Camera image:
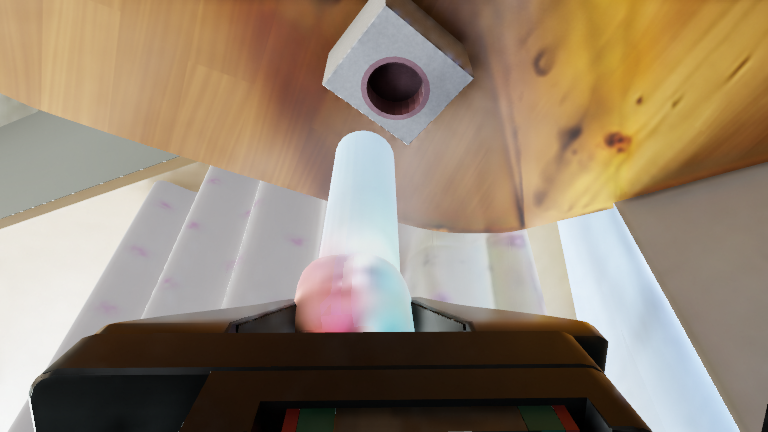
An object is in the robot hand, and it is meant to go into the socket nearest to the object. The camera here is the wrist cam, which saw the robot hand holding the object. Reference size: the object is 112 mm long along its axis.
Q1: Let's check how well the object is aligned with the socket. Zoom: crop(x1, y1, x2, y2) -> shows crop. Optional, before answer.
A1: crop(240, 0, 590, 350)
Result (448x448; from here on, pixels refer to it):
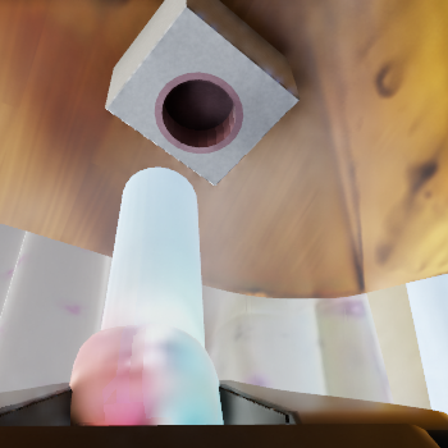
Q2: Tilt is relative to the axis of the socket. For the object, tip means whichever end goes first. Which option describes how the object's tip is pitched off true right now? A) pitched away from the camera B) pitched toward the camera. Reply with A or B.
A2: A
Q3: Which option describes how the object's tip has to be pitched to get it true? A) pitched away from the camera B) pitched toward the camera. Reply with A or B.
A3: B
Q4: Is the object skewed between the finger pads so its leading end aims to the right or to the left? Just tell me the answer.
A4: Right
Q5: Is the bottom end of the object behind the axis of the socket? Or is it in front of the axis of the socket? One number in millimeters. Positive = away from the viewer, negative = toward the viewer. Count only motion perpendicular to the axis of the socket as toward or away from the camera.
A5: 15.3
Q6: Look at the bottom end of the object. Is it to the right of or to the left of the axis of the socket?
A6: Left
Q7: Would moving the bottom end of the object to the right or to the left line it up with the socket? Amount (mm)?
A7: 12.5 mm right
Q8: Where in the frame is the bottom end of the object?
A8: (160, 199)
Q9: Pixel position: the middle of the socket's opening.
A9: (199, 114)
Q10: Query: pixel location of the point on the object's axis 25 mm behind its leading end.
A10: (157, 238)
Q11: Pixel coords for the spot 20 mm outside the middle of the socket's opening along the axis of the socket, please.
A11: (199, 142)
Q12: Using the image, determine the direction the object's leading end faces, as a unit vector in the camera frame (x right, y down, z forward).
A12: [0.00, -0.55, 0.83]
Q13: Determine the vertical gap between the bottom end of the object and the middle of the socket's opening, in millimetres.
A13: 30.2
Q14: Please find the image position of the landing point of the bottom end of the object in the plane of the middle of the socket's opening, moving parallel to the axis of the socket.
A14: (162, 153)
